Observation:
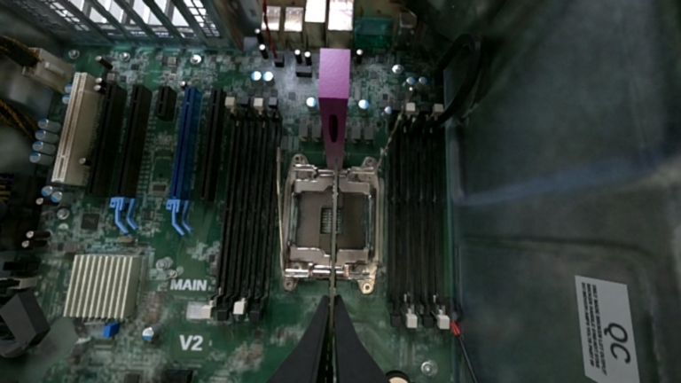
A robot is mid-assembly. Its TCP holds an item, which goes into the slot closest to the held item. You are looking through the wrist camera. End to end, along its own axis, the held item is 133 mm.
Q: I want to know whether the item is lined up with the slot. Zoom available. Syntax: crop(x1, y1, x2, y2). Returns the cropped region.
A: crop(90, 13, 460, 383)
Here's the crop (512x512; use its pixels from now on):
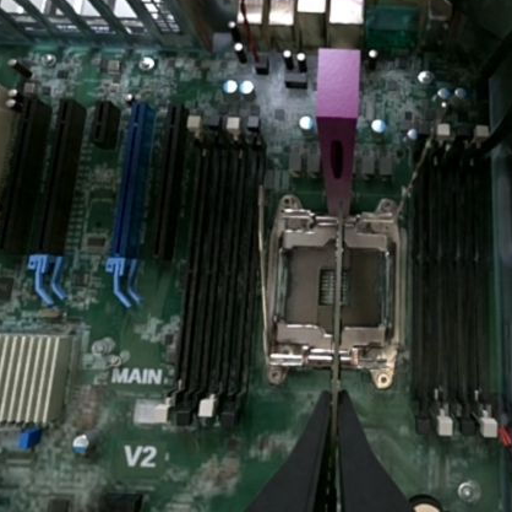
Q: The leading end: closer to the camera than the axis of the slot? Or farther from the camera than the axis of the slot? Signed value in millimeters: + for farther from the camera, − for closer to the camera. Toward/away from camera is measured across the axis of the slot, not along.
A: 14.7
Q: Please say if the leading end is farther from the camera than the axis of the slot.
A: yes
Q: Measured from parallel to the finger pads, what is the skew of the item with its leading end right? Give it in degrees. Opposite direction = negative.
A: 1
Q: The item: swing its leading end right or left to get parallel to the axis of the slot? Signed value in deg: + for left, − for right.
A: 0
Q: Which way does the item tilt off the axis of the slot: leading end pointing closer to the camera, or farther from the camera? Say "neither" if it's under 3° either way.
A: farther
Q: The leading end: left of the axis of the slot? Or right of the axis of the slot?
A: right
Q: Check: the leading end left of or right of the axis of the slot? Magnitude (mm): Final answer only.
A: 2.2 mm right
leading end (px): (340, 219)
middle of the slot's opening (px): (337, 162)
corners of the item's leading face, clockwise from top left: (338, 201), (343, 201), (342, 234), (339, 234)
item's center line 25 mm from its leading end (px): (338, 284)
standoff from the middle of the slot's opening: 16.6 mm
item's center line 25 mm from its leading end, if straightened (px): (338, 286)
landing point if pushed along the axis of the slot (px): (342, 177)
